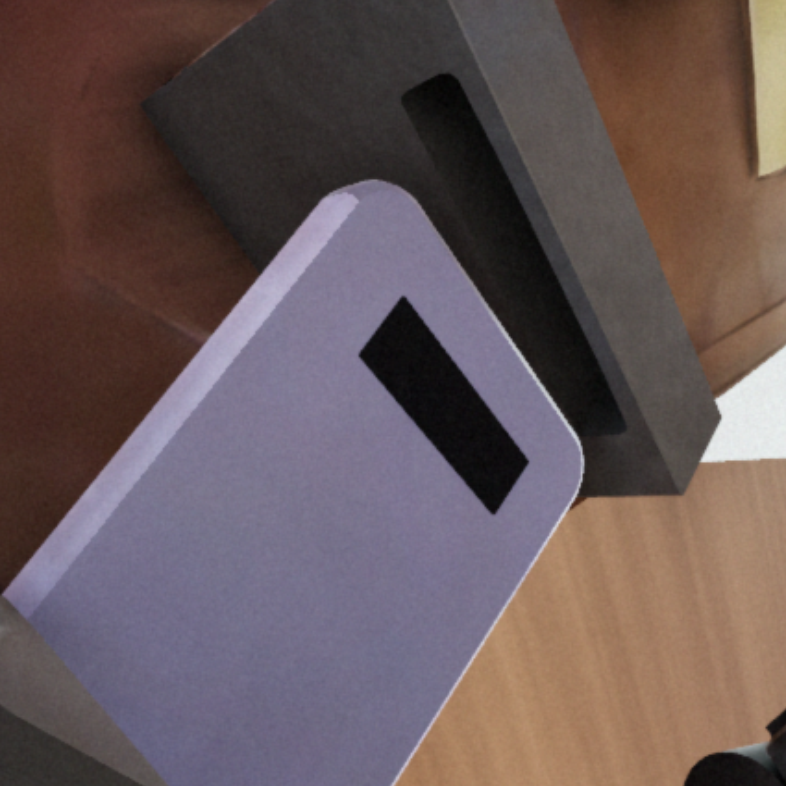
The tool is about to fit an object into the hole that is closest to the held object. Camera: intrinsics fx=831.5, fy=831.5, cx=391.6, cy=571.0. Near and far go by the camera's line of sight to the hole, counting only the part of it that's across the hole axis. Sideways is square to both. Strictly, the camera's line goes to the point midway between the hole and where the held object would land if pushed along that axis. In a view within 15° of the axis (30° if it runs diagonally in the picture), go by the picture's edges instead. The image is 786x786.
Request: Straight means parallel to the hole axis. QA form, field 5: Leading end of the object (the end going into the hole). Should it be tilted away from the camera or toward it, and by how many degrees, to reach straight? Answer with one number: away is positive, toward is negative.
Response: 12°
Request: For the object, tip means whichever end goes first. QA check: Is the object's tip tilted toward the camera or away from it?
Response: The tip is tilted 12° toward the camera.
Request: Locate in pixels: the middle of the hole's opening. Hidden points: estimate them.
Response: (527, 282)
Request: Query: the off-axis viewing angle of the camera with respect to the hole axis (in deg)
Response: 44 degrees
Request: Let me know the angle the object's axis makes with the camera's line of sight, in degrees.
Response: 60 degrees
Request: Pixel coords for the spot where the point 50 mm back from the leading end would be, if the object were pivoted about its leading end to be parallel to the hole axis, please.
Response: (354, 517)
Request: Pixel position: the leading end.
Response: (489, 330)
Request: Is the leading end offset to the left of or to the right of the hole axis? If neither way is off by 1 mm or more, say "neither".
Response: neither
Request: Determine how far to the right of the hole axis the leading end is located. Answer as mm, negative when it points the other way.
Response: 0
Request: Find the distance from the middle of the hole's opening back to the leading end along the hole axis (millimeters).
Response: 14 mm
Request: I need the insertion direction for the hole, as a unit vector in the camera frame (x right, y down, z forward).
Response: [0.50, -0.75, 0.43]
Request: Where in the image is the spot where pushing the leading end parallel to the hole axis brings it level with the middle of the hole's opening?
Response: (521, 286)
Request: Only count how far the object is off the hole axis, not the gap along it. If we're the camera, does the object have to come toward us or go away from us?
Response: toward us
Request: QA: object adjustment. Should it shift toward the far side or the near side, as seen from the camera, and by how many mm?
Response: Near side, 2 mm
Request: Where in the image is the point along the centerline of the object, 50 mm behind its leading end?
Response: (344, 535)
